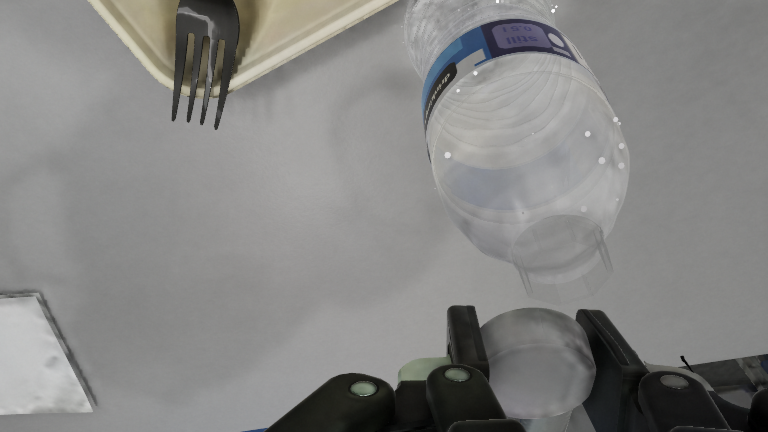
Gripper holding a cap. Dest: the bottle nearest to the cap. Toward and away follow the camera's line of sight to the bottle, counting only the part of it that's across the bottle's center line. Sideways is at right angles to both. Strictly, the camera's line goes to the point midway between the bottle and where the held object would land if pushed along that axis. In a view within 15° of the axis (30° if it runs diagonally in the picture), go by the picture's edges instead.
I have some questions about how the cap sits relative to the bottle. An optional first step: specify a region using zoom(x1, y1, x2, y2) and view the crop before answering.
zoom(380, 92, 720, 432)
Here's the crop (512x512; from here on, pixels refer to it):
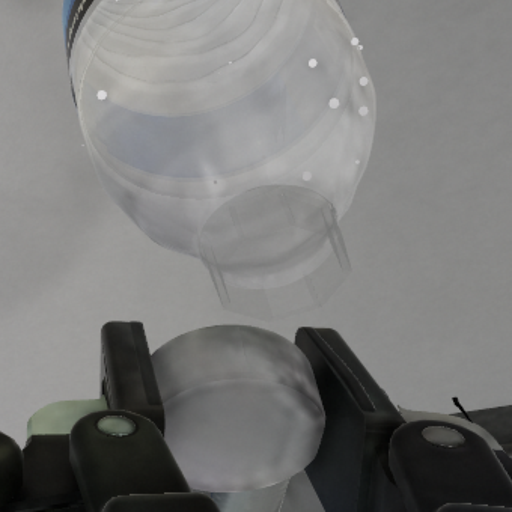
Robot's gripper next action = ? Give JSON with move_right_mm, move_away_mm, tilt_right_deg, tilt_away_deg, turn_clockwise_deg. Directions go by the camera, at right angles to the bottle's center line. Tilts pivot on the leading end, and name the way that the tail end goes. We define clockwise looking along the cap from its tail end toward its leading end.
{"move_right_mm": 14.7, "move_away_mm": -9.2, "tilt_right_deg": 3, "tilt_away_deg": 2, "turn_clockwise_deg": 0}
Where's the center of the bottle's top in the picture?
(281, 273)
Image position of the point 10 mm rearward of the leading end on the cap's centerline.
(231, 430)
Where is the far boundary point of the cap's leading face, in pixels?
(240, 435)
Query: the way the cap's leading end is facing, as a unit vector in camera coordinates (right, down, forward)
[0.04, -0.61, 0.79]
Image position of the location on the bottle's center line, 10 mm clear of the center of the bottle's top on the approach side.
(296, 315)
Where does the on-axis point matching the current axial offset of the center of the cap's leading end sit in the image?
(300, 325)
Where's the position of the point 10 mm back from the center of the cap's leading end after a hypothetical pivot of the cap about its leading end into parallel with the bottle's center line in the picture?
(235, 431)
